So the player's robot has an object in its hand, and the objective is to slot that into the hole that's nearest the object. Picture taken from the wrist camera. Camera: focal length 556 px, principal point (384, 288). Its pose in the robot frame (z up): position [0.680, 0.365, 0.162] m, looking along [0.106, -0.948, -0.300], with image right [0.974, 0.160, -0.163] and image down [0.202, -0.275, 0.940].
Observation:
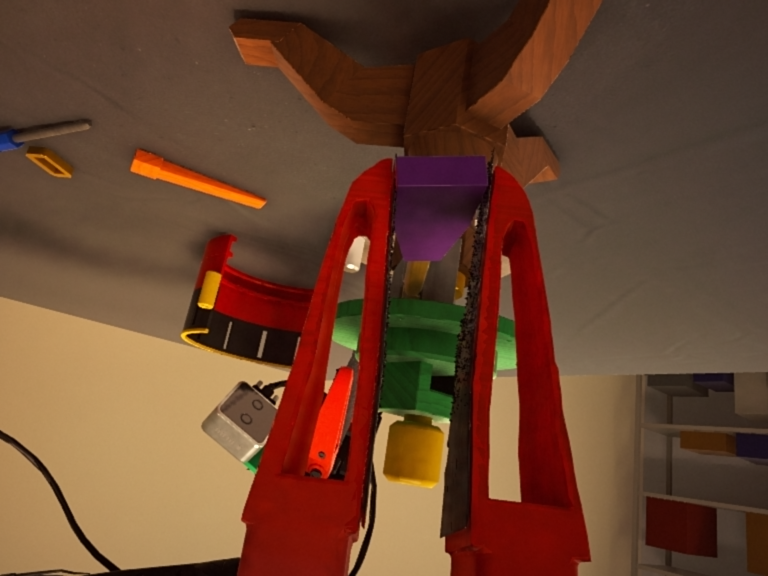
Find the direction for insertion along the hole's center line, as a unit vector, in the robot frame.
[0.23, -0.97, 0.00]

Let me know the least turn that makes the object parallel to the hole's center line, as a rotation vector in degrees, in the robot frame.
[-1, 0, 5]

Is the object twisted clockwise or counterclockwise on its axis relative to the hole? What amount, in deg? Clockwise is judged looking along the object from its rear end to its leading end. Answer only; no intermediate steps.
10 deg counterclockwise

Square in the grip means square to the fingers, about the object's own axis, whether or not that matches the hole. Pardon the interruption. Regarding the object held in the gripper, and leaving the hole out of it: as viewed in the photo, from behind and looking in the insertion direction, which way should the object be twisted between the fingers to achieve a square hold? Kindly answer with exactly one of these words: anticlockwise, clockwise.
clockwise

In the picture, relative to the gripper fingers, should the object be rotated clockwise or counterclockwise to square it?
It should be rotated clockwise.

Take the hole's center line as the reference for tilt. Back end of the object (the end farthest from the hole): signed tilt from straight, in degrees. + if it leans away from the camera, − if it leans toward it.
-2°

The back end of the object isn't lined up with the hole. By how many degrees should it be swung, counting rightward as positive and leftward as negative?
-5°

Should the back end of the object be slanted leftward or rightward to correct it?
It should be slanted leftward.

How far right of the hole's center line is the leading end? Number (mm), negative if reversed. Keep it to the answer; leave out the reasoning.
0.2

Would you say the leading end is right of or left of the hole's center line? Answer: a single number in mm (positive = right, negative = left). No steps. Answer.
0.2
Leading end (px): (411, 288)
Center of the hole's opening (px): (411, 291)
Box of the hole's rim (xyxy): [400, 281, 422, 302]
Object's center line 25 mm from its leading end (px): (418, 261)
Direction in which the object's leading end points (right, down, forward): [-0.02, 0.28, 0.96]
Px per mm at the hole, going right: 3.2
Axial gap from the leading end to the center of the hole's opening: 3.6 mm
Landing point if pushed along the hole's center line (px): (412, 292)
